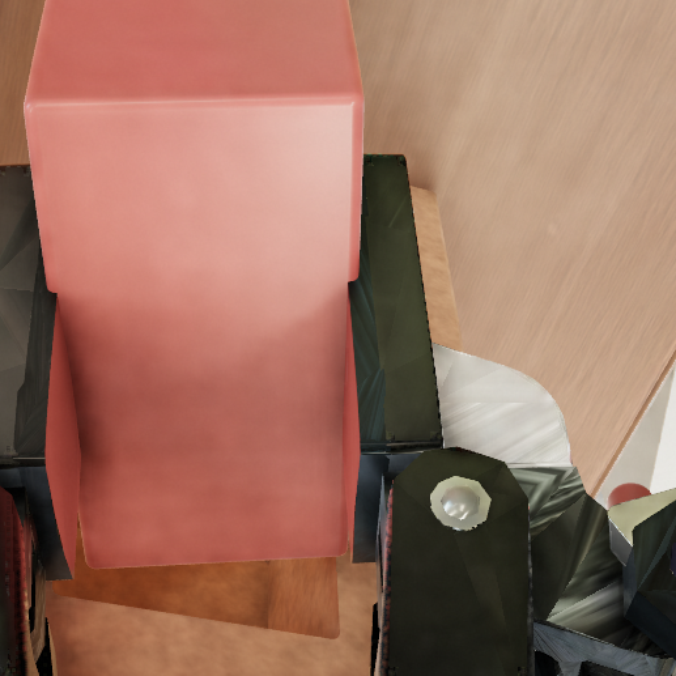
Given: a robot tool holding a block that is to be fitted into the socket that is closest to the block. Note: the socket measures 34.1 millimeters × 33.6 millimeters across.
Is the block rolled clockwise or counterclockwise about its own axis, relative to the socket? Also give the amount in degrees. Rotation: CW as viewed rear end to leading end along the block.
1.4° counterclockwise

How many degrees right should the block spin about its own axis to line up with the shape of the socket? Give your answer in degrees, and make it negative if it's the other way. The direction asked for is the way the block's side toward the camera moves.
-1.4

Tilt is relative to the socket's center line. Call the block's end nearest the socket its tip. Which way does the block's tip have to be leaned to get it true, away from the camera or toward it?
Toward

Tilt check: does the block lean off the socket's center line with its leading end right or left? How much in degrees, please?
17.4° right

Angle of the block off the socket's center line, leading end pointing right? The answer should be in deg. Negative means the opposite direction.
17.4

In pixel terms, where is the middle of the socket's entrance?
(204, 503)

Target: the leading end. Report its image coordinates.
(218, 471)

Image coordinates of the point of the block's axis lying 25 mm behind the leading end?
(210, 308)

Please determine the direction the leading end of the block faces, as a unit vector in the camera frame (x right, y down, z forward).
[-0.03, 0.80, 0.60]

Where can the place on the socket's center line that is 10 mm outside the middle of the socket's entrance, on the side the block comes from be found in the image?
(227, 448)

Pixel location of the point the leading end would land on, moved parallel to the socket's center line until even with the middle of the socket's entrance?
(204, 505)

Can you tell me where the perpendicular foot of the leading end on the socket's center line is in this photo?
(218, 468)
